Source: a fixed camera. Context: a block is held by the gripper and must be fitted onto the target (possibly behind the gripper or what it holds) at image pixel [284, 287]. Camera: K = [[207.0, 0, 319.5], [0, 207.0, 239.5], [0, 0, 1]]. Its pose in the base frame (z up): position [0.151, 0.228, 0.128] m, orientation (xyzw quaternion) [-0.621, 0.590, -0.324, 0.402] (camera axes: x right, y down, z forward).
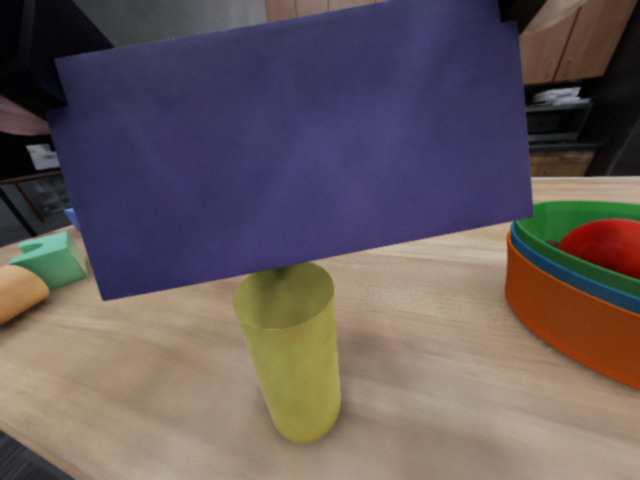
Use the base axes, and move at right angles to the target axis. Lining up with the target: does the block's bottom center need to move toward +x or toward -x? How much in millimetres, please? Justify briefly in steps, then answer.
Move to the right ≈ -14.7 mm, along [0.25, -0.97, 0.00]
Move further from the camera ≈ 0.2 mm, along [0.97, 0.25, 0.00]
x: -14.7 × 0.25 + 0.2 × 0.97 = -3.5 mm
=> -x, 3.5 mm
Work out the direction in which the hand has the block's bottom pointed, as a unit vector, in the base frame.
[-0.35, -0.16, -0.92]
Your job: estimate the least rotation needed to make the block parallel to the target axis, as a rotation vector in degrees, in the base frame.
[9, -21, 0]
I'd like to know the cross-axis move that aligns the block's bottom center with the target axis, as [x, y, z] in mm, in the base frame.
[-3.5, 14.3, 0.0]
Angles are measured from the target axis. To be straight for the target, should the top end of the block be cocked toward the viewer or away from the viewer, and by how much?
Toward the viewer, 23°
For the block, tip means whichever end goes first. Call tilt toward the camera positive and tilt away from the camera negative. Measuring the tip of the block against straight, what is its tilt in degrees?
+23°
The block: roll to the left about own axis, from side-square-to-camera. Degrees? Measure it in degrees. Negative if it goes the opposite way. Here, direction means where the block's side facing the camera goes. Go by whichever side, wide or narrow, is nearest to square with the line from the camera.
0
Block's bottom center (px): (318, 239)
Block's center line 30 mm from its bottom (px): (301, 151)
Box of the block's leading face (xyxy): [97, 217, 546, 306]
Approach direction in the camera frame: [0.07, 0.88, 0.47]
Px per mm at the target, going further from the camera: 1.7
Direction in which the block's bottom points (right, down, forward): [0.19, 0.98, 0.10]
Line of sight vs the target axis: 51°
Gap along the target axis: 18.8 mm
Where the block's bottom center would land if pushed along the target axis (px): (322, 281)
